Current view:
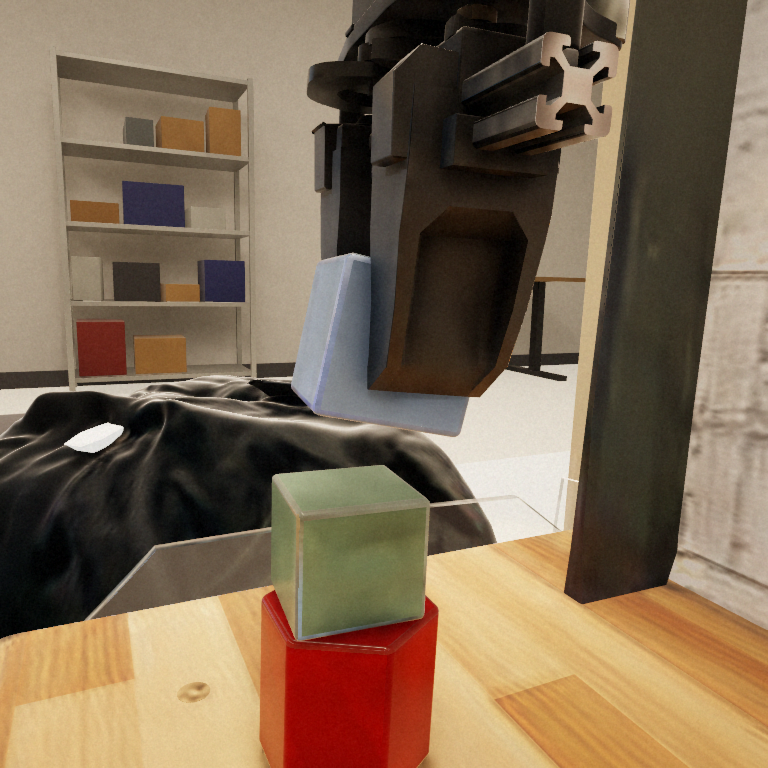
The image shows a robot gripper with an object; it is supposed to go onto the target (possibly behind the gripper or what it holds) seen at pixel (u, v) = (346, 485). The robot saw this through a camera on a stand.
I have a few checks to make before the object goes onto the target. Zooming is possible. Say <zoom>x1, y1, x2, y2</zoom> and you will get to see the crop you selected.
<zoom>170, 230, 620, 680</zoom>
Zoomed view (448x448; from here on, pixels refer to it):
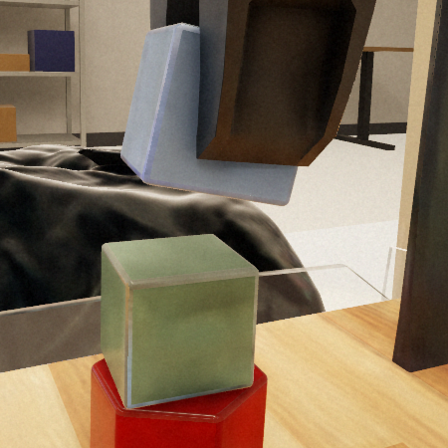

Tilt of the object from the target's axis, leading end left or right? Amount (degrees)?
11 degrees left

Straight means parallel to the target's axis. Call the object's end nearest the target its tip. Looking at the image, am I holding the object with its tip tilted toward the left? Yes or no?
Yes

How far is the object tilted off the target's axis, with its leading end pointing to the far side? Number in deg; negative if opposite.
-4

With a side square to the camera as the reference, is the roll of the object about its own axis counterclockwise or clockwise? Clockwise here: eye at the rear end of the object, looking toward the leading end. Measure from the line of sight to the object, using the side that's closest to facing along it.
counterclockwise

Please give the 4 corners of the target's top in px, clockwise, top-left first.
(101, 241), (215, 232), (260, 269), (125, 283)

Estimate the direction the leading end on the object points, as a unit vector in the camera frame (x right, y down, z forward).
[-0.21, 0.97, 0.08]

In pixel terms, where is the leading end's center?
(197, 182)

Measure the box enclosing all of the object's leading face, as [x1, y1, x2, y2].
[118, 159, 290, 208]

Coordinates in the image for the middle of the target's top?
(176, 254)

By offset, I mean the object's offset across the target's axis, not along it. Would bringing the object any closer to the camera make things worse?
Yes

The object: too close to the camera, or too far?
Too close

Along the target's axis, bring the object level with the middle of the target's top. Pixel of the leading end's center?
(196, 274)

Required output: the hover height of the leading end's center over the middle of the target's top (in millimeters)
19.7
